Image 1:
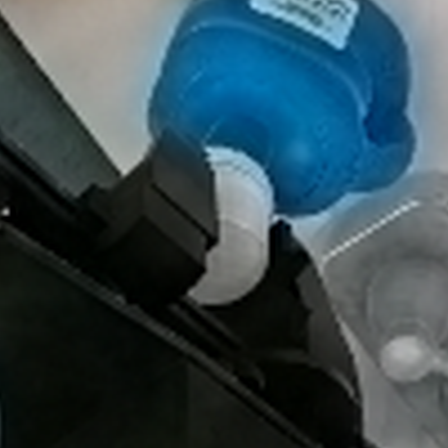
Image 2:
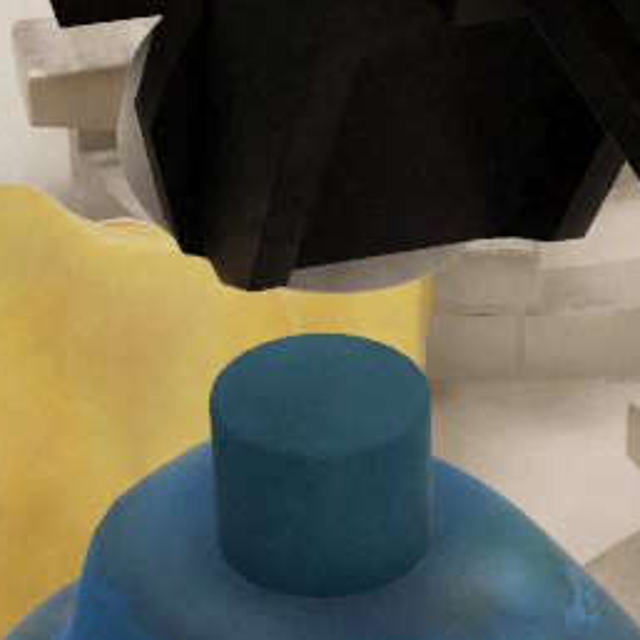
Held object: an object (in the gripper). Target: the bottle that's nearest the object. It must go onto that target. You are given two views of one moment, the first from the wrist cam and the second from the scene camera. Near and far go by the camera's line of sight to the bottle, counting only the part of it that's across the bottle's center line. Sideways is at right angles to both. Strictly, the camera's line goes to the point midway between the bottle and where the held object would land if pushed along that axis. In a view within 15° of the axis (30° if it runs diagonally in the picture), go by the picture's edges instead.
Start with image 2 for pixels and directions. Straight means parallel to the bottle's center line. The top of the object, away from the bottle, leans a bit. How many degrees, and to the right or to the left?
12° to the right
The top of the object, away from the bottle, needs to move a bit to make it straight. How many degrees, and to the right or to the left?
12° to the left
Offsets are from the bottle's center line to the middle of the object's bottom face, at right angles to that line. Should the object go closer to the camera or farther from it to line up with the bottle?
Farther
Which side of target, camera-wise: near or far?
Near.
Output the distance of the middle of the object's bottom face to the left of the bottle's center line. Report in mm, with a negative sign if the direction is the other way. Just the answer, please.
+1
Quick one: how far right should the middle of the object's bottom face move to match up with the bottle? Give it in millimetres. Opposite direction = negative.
+1
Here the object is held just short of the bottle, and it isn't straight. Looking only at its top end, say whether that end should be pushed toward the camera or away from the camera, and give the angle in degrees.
Away from the camera, 11°
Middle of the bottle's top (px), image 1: [229, 164]
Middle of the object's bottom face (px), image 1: [210, 200]
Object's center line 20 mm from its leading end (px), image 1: [214, 252]
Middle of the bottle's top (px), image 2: [320, 390]
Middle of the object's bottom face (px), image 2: [303, 166]
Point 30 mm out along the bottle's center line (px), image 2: [305, 2]
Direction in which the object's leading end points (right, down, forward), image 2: [-0.19, 0.68, 0.71]
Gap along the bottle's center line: 18 mm
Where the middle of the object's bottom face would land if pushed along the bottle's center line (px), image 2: [313, 396]
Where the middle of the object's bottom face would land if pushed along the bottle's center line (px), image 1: [228, 168]
